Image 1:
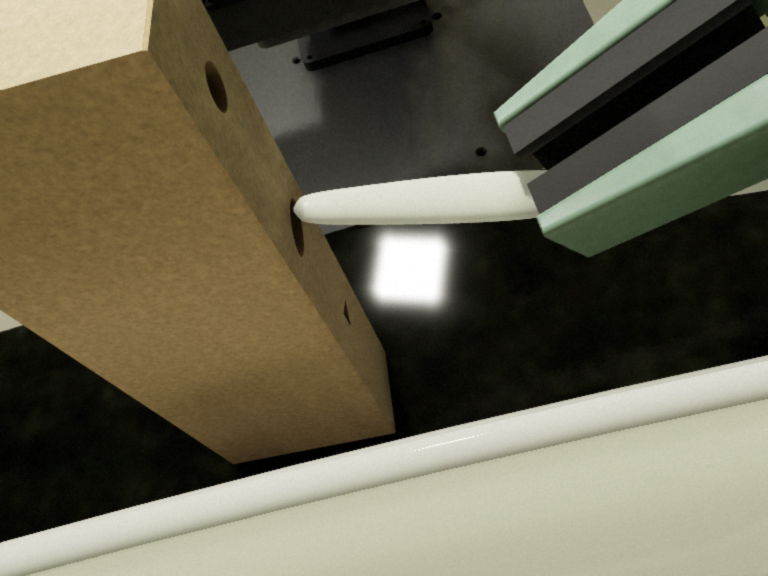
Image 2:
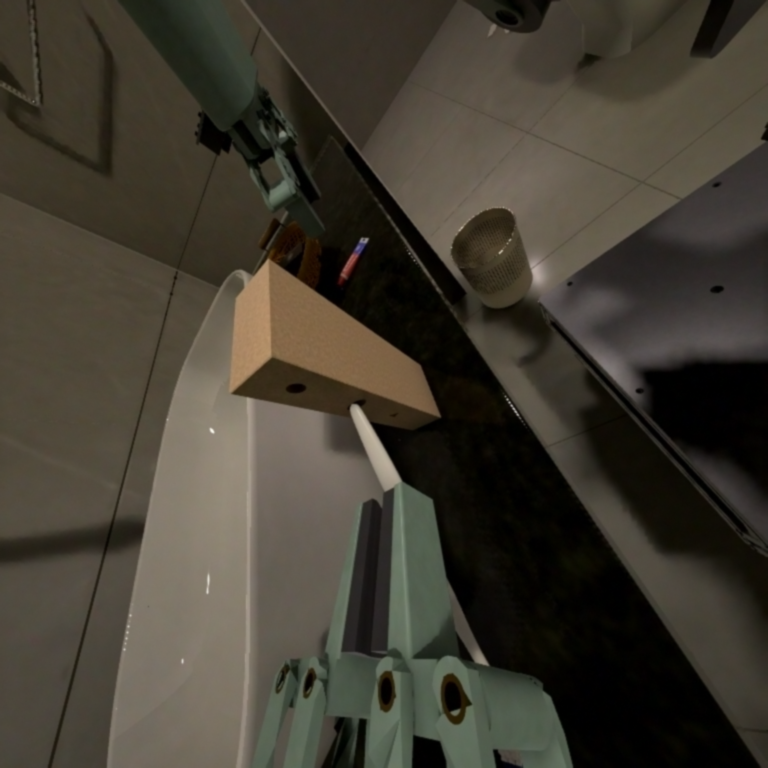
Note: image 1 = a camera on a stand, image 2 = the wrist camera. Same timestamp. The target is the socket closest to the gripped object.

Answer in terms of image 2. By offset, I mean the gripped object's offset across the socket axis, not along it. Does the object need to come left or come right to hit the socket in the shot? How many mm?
Right, 2 mm
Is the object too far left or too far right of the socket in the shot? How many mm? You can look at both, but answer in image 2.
Left, 2 mm
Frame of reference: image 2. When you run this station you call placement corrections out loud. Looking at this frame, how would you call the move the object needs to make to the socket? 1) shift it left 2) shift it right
2
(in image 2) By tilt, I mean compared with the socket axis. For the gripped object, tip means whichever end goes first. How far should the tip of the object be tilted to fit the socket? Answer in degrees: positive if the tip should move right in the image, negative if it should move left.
+14°
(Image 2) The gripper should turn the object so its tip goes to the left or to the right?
So the tip goes to the right.
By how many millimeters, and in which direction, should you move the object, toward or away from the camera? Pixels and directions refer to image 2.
4 mm away from the camera
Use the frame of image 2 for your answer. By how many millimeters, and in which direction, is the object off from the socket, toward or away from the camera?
4 mm toward the camera
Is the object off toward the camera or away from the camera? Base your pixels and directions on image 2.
toward the camera
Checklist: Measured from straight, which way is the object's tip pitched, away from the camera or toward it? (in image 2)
The tip is pitched 13° toward the camera.
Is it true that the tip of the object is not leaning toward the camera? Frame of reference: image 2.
No
